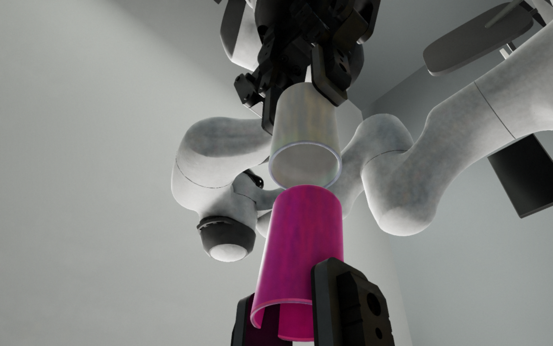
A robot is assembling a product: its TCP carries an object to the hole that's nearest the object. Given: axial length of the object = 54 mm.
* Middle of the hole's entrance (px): (304, 169)
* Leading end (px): (307, 203)
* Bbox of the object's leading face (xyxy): [276, 181, 338, 222]
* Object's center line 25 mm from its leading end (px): (306, 252)
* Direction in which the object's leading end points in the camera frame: [0.08, -0.70, 0.71]
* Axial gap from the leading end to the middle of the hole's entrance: 22 mm
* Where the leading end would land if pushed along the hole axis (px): (306, 167)
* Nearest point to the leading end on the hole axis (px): (306, 205)
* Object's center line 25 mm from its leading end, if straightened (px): (309, 253)
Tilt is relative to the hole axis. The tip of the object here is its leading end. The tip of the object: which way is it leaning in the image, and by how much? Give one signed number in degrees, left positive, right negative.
-3°
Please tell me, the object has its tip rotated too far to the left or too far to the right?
Too far to the right.
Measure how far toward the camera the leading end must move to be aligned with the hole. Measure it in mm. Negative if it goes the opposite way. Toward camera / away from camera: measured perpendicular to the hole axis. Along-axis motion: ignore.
-2
